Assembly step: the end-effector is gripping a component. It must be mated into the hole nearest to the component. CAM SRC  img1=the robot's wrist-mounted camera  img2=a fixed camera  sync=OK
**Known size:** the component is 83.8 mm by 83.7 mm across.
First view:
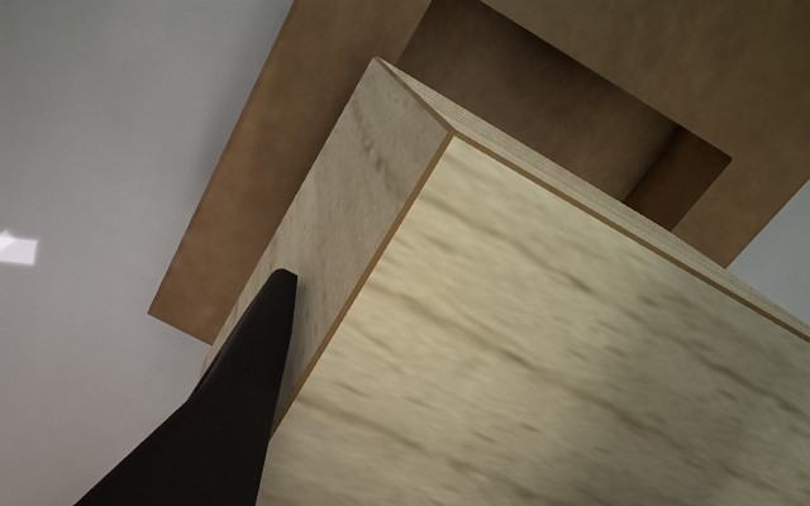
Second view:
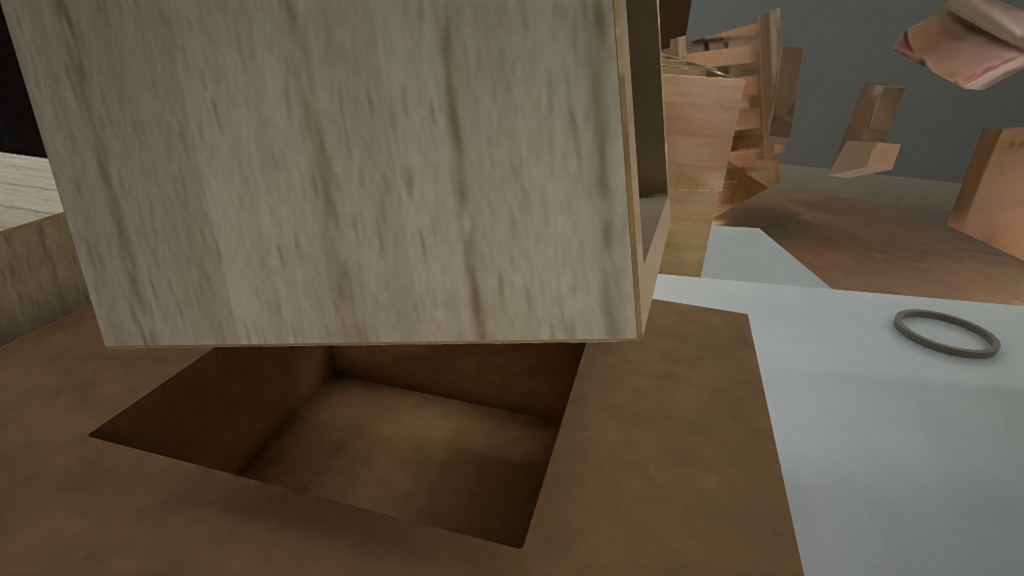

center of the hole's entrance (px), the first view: (498,208)
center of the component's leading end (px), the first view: (436,296)
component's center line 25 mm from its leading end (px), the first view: (458,343)
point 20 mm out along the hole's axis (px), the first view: (500,241)
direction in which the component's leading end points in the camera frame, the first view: [-0.14, -0.35, 0.93]
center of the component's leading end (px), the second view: (448,272)
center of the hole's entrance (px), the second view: (392,363)
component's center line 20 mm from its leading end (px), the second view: (433,172)
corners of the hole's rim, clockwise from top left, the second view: (85,435), (326,270), (594,316), (522,549)
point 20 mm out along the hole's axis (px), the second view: (389,288)
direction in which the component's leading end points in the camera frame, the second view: [0.12, 0.96, 0.24]
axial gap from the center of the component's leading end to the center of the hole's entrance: 30 mm
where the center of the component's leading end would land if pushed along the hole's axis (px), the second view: (446,395)
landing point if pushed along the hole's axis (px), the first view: (441,241)

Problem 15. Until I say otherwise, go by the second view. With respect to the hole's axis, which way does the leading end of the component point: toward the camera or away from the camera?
toward

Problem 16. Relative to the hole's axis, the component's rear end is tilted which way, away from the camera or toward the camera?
away

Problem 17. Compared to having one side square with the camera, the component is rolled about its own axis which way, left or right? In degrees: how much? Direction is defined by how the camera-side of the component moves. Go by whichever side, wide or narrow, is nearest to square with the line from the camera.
left, 24°

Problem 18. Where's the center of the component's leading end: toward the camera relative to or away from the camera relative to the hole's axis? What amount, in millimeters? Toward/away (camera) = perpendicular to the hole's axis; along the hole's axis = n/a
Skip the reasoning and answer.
toward, 14 mm

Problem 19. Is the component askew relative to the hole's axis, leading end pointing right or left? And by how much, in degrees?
right, 8°

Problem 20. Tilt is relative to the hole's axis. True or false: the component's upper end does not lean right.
true

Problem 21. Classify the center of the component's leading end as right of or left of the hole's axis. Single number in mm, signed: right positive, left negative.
+12

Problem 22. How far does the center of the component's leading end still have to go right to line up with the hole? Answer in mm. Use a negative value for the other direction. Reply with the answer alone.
-12

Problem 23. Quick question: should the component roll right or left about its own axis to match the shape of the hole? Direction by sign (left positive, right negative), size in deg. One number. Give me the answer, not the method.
-1

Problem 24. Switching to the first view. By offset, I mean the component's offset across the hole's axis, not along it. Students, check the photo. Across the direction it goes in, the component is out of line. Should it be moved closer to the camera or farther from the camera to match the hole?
Closer

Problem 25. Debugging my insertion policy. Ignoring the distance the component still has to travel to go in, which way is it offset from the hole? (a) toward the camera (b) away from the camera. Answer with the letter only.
b

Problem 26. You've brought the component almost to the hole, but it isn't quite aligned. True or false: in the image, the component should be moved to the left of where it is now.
False
